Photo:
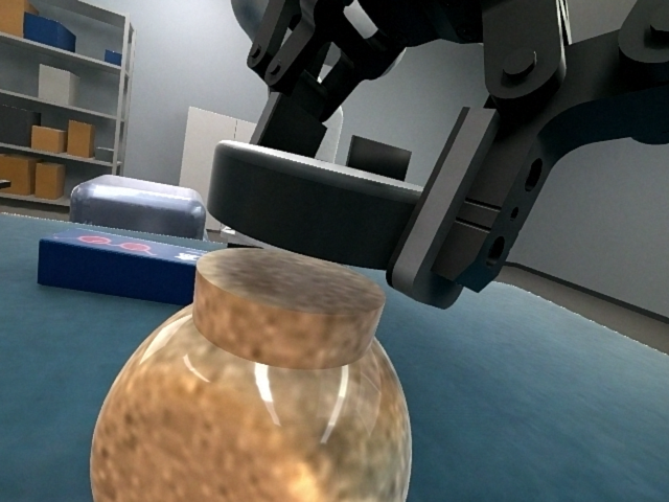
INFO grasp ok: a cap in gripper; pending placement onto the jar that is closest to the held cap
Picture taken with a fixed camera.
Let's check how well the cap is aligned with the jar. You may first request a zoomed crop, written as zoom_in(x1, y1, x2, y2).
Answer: zoom_in(60, 20, 470, 430)
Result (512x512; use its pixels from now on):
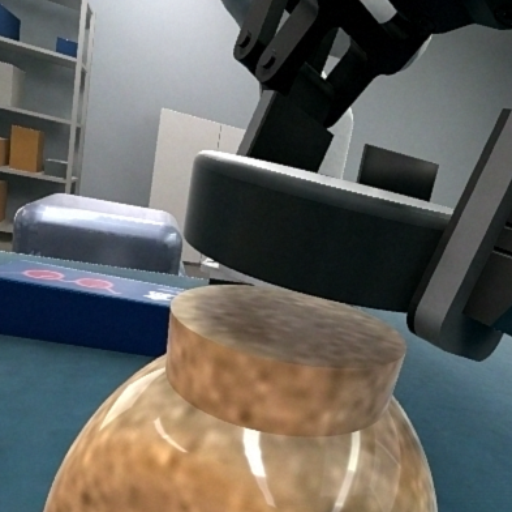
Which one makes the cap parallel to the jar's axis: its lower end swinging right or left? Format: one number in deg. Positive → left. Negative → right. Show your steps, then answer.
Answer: Lower end at (333, 259)
10 mm back along its center line: (343, 216)
If it were straight, that would be at (342, 215)
The difference has a component of 0.9 px right
At about 4.53 px/mm, that's 0.9 / 4.53 = 0.2 mm
Its rear end leans asin(0.2 / 10) = 1° that way, so its lower end points left
So: -1
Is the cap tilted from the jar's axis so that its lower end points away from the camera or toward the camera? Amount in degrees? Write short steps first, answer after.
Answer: If it were straight, the cap would be seen about 82° from end-on
It's seen about 79° from end-on
Its rear end leans 82 - 79 = 3° toward the camera, so its lower end points away from the camera
So: away, 3°
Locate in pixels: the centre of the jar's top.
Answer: (293, 318)
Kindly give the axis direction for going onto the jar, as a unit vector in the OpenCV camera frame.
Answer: [-0.21, 0.96, 0.20]
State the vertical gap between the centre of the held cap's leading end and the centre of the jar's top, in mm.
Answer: 15.6 mm
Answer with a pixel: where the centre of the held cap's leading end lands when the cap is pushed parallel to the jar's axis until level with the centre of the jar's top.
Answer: (319, 324)
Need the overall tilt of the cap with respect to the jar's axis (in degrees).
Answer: 3°
